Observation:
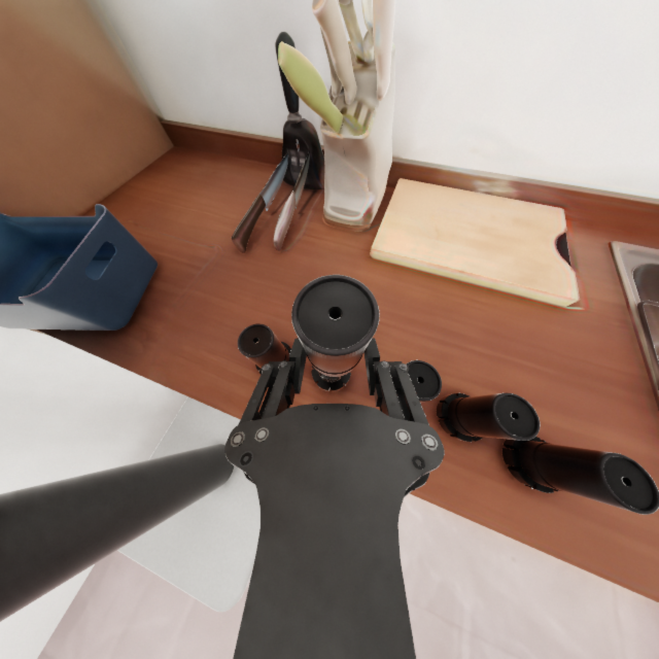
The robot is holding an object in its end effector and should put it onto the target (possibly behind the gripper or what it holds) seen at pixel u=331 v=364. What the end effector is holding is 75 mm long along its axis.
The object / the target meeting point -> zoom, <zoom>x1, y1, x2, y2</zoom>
<zoom>270, 280, 430, 440</zoom>
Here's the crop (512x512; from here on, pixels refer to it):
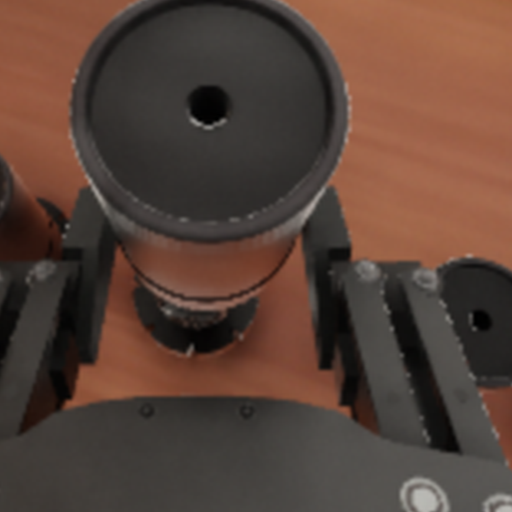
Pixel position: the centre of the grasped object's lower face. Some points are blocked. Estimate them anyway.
(205, 223)
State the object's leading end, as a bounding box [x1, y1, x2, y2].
[121, 144, 290, 310]
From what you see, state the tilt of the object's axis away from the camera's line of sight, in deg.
13°
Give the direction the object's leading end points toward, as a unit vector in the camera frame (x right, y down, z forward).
[0.02, 0.33, 0.94]
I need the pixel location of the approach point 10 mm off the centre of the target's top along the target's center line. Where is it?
(195, 264)
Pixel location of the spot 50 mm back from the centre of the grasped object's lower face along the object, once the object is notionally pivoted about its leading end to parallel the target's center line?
(206, 134)
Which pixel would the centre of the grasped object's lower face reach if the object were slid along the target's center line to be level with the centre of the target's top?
(204, 298)
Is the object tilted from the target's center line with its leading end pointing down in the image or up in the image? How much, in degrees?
up, 5°
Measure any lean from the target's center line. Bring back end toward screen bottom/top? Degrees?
Toward screen top, 5°
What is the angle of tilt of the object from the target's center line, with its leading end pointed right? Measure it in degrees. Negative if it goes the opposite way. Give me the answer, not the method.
0
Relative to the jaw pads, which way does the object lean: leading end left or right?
left
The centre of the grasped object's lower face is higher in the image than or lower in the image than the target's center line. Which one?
lower
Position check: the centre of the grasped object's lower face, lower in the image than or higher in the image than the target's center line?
lower
